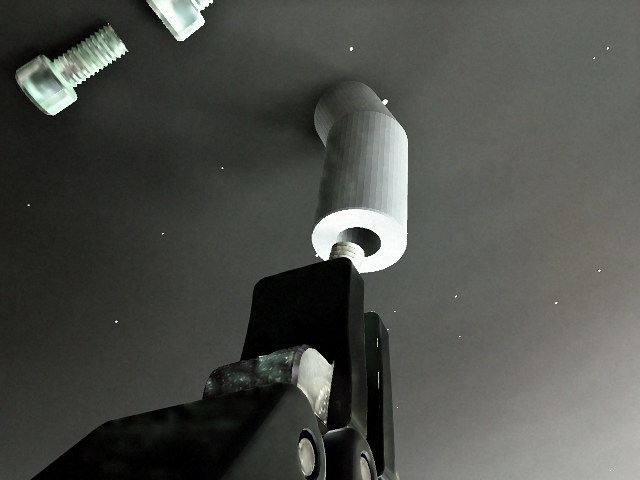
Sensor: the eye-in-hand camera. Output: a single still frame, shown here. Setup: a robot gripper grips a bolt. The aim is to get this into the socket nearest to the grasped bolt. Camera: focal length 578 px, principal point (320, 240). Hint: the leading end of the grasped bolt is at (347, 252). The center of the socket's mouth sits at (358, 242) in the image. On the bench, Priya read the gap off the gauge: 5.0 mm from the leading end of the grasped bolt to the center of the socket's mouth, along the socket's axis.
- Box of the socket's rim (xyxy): [335, 226, 381, 257]
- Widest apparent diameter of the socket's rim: 46 px
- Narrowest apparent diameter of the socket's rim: 30 px
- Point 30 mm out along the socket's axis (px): (348, 355)
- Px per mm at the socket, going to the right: 4.3
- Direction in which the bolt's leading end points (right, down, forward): [0.23, -0.77, 0.60]
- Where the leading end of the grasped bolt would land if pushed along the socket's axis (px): (349, 235)

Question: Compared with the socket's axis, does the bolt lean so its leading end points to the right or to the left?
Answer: Right

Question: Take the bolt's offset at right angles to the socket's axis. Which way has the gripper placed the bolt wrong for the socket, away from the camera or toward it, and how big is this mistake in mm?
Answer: Toward the camera, 2 mm.

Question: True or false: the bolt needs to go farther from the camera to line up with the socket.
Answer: True

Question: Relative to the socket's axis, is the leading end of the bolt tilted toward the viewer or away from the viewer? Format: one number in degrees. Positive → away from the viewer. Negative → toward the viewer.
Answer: -4

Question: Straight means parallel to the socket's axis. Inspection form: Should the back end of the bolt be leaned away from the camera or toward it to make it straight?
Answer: The back end should be leaned 4° toward the camera.
